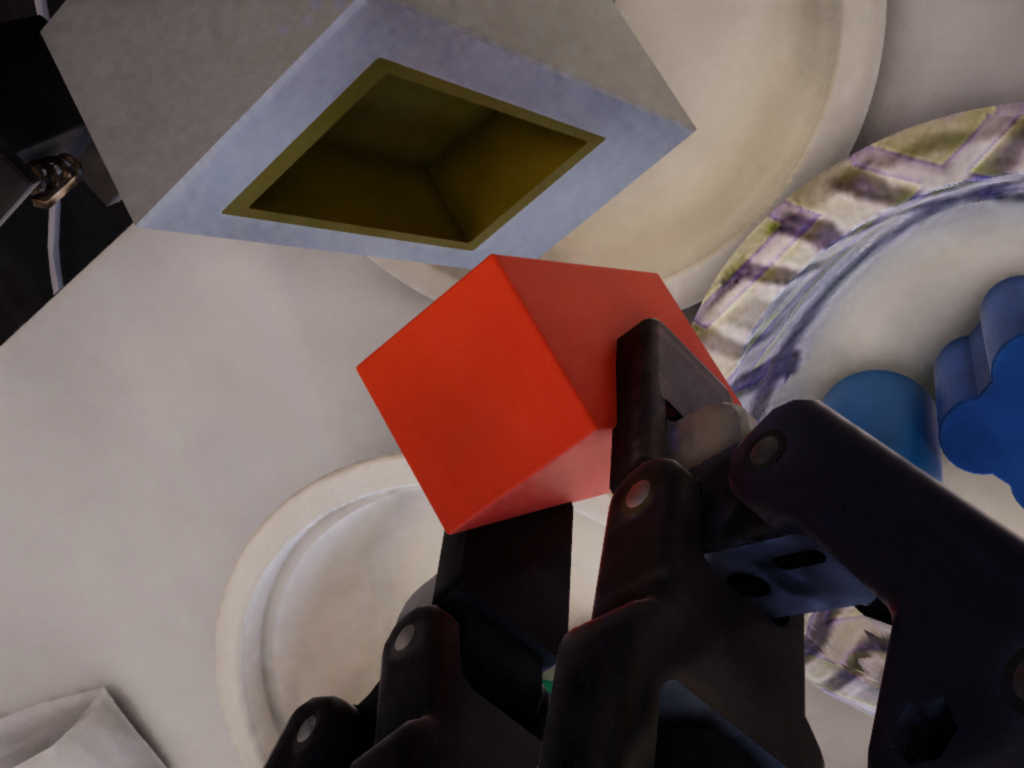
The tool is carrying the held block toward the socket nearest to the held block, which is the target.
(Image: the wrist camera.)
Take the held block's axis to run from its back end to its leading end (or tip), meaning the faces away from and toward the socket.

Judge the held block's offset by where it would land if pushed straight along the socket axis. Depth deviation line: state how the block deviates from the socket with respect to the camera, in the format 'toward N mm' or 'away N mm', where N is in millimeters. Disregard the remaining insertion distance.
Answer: away 7.4 mm
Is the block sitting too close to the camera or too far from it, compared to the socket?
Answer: Too far
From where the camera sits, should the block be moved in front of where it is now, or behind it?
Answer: in front
